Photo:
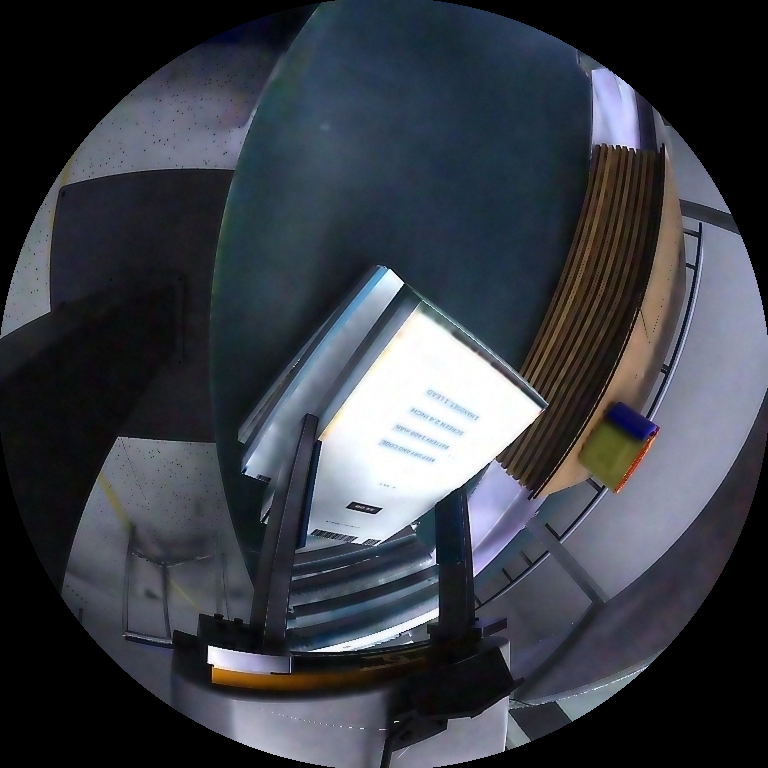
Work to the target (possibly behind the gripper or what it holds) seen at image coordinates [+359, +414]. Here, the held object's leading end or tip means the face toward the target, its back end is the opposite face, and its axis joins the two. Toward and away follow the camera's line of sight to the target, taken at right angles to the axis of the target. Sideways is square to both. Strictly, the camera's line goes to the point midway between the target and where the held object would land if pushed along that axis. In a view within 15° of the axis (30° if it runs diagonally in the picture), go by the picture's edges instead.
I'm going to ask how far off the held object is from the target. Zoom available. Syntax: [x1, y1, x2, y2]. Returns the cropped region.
[250, 170, 690, 610]
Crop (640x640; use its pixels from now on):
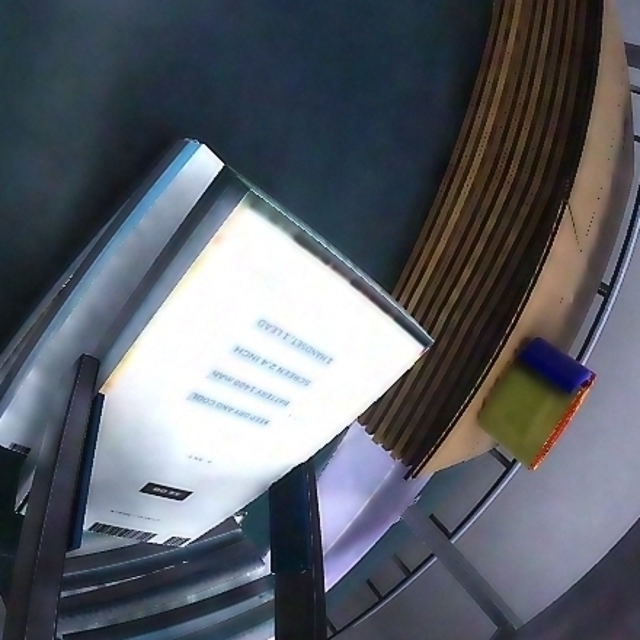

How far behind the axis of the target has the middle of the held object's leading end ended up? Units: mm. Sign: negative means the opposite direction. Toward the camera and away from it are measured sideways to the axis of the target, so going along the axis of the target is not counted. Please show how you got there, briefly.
Leading end at (192, 401), target at (158, 356)
Gap along the axis ≈ 27.7 mm
Pushed straight on, it lands at (168, 360)
Its miss has a component of 9.0 px away from the viewer
Scale that way ≈ 1.78 px/mm
Offset = 9.0 / 1.78 = 5.1 mm
So: 5.1

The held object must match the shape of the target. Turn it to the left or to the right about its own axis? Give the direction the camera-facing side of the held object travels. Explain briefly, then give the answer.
Across its leading end, its midline runs from (87, 359) to (272, 429)
Matched to the target, that would run from (97, 347) to (262, 437)
So it's rolled about 8° to the left
So: right

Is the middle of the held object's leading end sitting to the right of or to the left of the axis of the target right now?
right

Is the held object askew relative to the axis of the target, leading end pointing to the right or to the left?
right

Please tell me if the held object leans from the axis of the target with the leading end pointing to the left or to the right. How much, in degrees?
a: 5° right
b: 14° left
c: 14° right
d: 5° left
c
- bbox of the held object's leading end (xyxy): [20, 163, 399, 507]
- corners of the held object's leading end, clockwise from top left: (225, 163), (399, 303), (177, 507), (20, 466)
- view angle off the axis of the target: 39°
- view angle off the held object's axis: 48°
